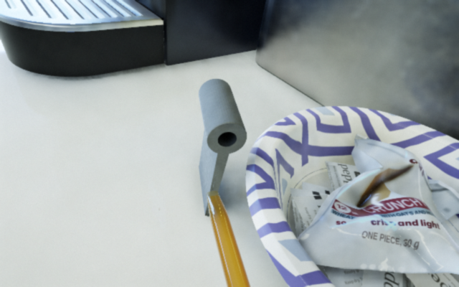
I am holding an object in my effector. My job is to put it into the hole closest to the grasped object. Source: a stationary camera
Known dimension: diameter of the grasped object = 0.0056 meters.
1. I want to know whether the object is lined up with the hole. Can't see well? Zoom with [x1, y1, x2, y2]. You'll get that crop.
[100, 80, 280, 260]
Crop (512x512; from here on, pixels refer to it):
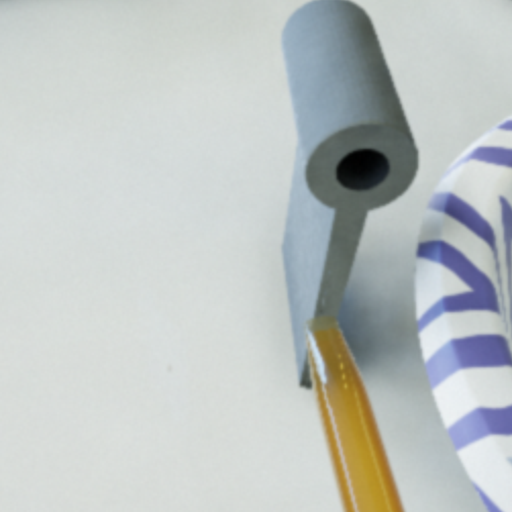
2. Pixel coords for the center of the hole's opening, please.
(362, 170)
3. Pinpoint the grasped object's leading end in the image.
(320, 321)
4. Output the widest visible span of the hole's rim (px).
54 px
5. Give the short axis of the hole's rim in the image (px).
41 px
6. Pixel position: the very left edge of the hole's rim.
(336, 175)
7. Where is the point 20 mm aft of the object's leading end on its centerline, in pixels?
(365, 484)
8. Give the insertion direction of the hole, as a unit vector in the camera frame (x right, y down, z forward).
[-0.18, -0.65, 0.74]
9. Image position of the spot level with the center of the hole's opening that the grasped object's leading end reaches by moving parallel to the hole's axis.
(294, 168)
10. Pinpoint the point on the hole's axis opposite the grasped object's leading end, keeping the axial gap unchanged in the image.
(402, 320)
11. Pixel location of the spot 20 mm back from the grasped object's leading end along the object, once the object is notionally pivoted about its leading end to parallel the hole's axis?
(347, 486)
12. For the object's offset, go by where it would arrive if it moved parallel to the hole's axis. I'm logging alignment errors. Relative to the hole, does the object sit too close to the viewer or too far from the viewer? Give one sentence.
It sits too close to the viewer.
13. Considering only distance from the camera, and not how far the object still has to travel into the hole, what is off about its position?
It is too close to the camera
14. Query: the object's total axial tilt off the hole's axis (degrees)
5°
